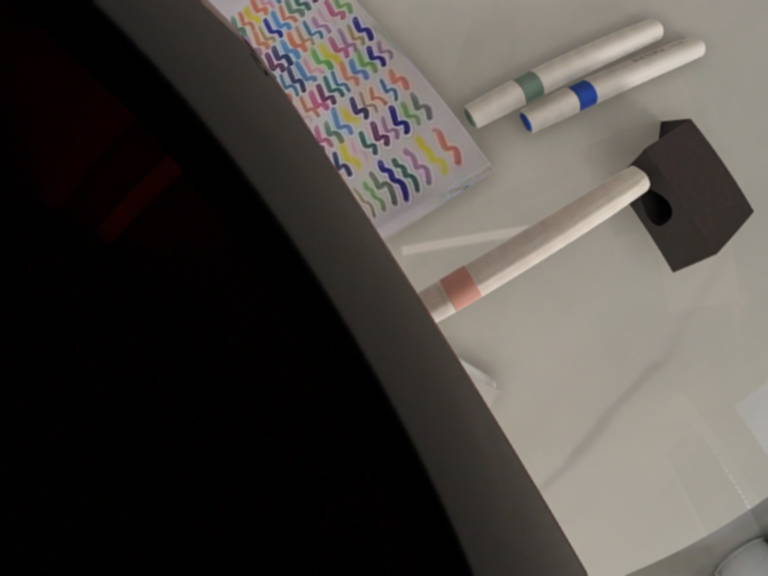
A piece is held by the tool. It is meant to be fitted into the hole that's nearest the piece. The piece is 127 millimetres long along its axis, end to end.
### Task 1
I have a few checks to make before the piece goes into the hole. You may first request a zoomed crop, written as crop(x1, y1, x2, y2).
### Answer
crop(500, 70, 710, 280)
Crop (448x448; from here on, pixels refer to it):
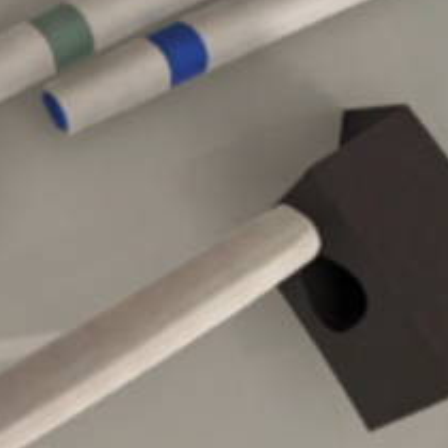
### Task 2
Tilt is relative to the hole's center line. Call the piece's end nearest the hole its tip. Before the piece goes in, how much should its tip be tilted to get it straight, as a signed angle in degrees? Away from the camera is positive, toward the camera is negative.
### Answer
+11°
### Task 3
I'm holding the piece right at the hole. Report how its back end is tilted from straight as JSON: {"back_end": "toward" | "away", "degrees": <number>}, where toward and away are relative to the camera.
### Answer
{"back_end": "away", "degrees": 11}
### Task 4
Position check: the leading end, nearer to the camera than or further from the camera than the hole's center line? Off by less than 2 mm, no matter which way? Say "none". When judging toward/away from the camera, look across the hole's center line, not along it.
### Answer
Nearer
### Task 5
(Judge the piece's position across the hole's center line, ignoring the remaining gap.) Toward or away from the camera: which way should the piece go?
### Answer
Away from the camera
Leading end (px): (300, 231)
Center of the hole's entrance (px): (332, 293)
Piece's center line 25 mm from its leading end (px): (209, 289)
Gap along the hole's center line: 10.9 mm
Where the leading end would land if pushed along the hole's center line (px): (330, 210)
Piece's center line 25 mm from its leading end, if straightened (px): (222, 286)
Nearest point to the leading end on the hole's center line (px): (304, 316)
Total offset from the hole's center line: 20.3 mm
